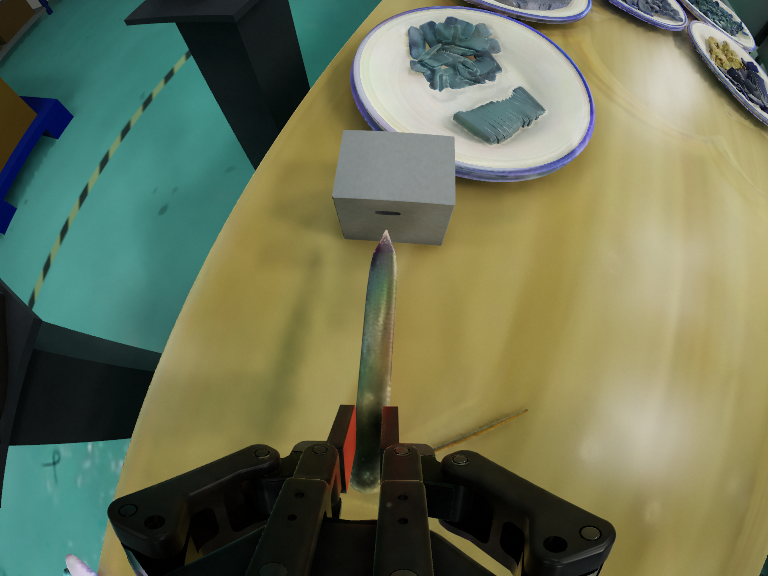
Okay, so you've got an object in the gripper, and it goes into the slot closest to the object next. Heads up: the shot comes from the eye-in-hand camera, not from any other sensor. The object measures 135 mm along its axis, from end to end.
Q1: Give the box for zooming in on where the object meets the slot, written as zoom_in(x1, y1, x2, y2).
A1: zoom_in(300, 160, 470, 330)
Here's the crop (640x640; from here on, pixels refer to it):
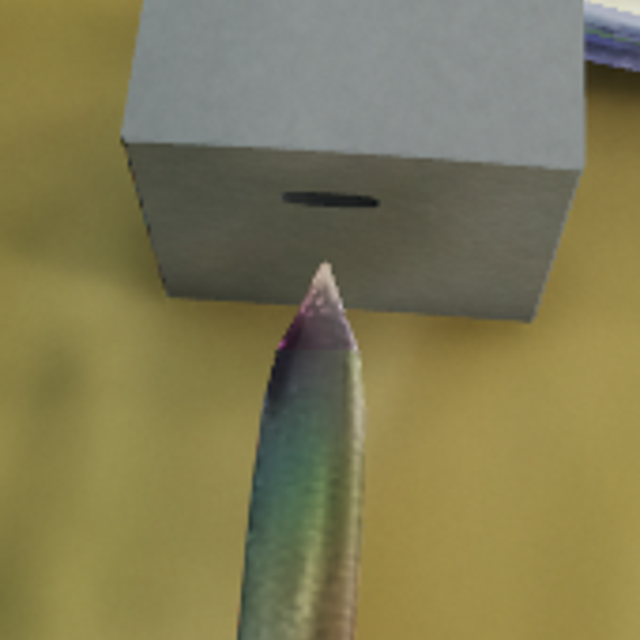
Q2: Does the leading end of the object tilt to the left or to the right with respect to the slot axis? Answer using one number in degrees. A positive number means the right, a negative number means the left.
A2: 0
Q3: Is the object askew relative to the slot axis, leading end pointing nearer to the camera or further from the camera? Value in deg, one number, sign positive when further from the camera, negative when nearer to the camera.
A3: 9
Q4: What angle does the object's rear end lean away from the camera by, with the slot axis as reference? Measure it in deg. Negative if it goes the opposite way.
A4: -9
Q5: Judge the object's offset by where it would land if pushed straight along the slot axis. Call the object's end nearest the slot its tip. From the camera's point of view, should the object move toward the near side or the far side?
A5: Toward the far side.
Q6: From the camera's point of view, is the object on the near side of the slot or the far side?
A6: The near side.
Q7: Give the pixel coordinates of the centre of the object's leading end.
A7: (325, 262)
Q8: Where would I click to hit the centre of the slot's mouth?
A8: (329, 200)
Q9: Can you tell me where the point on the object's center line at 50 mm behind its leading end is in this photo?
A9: (298, 585)
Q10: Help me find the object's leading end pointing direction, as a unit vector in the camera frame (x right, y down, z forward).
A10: [0.07, -0.91, 0.41]
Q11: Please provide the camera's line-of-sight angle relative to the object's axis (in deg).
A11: 57°
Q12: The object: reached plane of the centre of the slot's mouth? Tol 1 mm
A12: no
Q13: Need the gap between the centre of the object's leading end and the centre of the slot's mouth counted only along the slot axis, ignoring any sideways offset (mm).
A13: 13.1 mm
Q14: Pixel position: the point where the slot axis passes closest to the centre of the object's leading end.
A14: (323, 277)
